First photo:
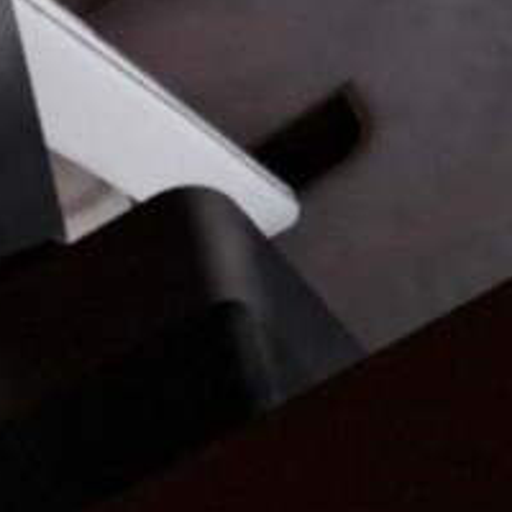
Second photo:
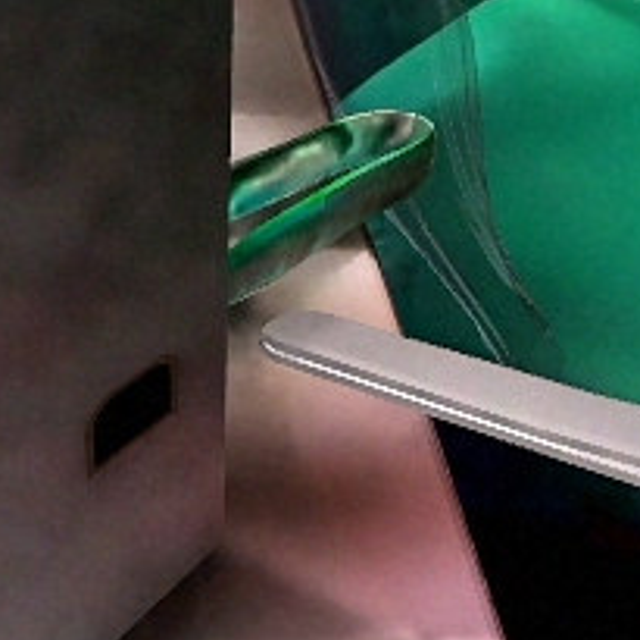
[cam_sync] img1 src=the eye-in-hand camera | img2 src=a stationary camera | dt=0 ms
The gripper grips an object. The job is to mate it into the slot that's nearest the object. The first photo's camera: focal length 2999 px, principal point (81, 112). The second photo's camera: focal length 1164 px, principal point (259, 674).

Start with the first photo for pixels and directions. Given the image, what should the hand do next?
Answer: Roll the object 6 degrees counterclockwise, as seen from its back end. Move the object 1.8 mm left and 10.7 mm up in the image. Then push it straight in.
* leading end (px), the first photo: (263, 227)
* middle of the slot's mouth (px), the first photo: (300, 153)
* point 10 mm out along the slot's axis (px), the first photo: (254, 119)
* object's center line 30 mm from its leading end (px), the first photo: (108, 126)
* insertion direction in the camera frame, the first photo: [0.45, 0.30, 0.84]
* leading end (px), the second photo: (278, 328)
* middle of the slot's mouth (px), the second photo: (133, 411)
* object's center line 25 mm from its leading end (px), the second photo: (573, 414)
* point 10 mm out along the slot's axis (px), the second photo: (227, 445)
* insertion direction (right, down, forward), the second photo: [-0.86, -0.38, 0.35]
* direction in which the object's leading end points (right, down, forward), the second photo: [-0.85, -0.36, 0.38]
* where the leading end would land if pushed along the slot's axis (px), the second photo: (149, 287)
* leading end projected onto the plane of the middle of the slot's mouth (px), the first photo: (322, 267)
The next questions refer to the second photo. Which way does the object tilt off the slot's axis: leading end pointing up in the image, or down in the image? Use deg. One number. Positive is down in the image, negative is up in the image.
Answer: 1
